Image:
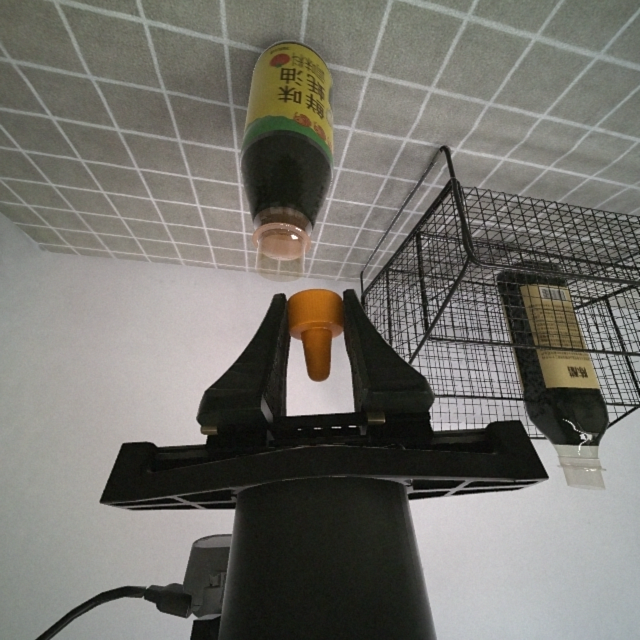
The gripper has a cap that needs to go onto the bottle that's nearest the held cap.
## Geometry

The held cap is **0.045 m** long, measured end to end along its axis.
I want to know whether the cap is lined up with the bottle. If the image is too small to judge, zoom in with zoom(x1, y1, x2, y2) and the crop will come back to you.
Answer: zoom(180, 160, 430, 410)
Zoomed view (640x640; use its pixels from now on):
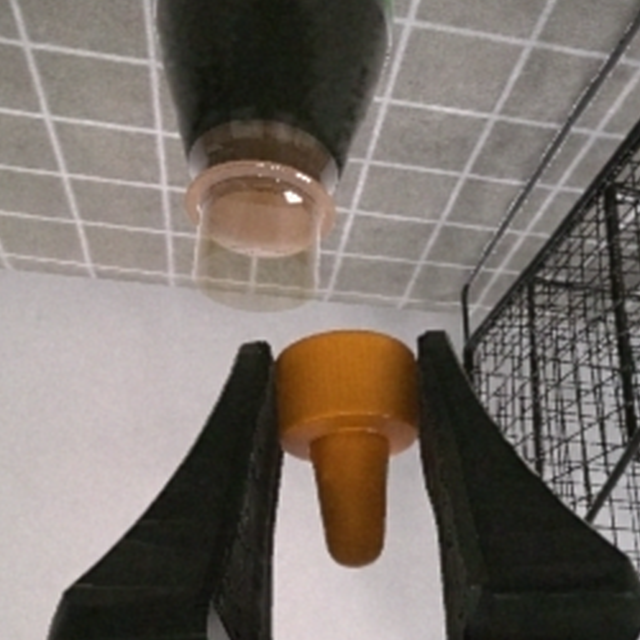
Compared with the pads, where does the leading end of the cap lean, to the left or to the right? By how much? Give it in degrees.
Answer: 0°
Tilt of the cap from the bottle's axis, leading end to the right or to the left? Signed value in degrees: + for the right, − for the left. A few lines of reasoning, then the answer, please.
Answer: Leading end at [344, 365]
30 mm back along its center line: [352, 495]
If it were straight, that would be at [341, 498]
The difference has a component of 10.3 px to the right
At about 4.88 px/mm, that's 10.3 / 4.88 = 2.1 mm
Its tail end leans asin(2.1 / 30) = 4° that way, so its leading end points to the left
Final answer: -4
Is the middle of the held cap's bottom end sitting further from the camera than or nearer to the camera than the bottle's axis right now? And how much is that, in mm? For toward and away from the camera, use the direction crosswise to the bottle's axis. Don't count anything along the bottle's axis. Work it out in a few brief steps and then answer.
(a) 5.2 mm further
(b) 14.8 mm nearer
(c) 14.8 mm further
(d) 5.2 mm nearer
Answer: Leading end at [344, 365], bottle at [260, 223]
Gap along the axis ≈ 24.9 mm
Pushed straight on, it lands at [347, 267]
Its miss has a component of 37.4 px further from the camera
Scale that way ≈ 2.52 px/mm
Offset = 37.4 / 2.52 = 14.8 mm
Final answer: c
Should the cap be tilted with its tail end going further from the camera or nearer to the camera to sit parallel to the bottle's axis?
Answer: further
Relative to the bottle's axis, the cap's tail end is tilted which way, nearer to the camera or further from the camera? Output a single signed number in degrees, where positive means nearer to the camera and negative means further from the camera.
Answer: 4
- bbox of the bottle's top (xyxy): [197, 184, 322, 257]
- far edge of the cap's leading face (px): [339, 396]
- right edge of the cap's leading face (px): [415, 364]
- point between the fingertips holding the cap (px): [346, 374]
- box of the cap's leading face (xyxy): [272, 328, 415, 395]
